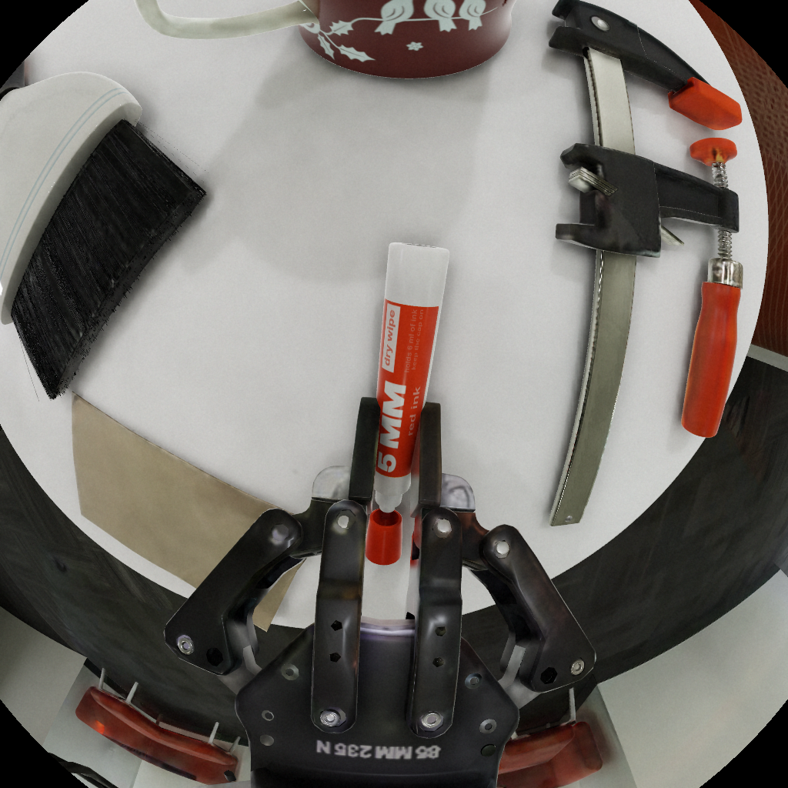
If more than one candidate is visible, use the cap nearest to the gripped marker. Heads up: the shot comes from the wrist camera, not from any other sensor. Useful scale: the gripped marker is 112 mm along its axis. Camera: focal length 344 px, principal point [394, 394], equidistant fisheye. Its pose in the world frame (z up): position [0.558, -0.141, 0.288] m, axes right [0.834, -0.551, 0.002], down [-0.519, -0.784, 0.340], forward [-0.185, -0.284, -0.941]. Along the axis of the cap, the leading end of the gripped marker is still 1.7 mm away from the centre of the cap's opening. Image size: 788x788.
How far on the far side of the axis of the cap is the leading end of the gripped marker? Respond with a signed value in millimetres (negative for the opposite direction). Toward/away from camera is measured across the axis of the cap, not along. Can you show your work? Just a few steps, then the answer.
Leading end at [385, 517], cap at [385, 517]
Gap along the axis ≈ 1.7 mm
Pushed straight in, it lands at [385, 519]
Its miss has a component of 2.5 px towards the camera
Scale that way ≈ 1.42 px/mm
Offset = 2.5 / 1.42 = 1.8 mm
=> -1.8
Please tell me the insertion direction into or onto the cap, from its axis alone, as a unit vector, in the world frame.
[-0.61, -0.79, 0.00]
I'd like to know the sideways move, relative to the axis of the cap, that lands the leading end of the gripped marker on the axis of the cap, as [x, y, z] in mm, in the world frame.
[0.0, 0.0, -1.7]
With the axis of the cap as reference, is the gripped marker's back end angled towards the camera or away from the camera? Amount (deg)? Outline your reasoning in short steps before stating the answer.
If it were straight, the gripped marker would be seen about 50° from end-on
It's seen about 42° from end-on
Its back end leans 50 - 42 = 8° towards the camera, so its leading end points away from the camera
=> towards, 8°
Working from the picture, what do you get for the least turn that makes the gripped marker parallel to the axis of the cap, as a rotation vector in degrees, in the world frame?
[-6, 5, 1]
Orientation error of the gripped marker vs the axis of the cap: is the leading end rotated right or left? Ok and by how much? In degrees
left, 2°
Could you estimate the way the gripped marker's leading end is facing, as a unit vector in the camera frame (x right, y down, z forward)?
[-0.10, 0.88, 0.46]
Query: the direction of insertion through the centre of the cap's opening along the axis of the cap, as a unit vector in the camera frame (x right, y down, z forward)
[-0.08, 0.94, 0.34]
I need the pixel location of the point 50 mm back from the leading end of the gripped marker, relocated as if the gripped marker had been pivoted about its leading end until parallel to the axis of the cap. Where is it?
[394, 415]
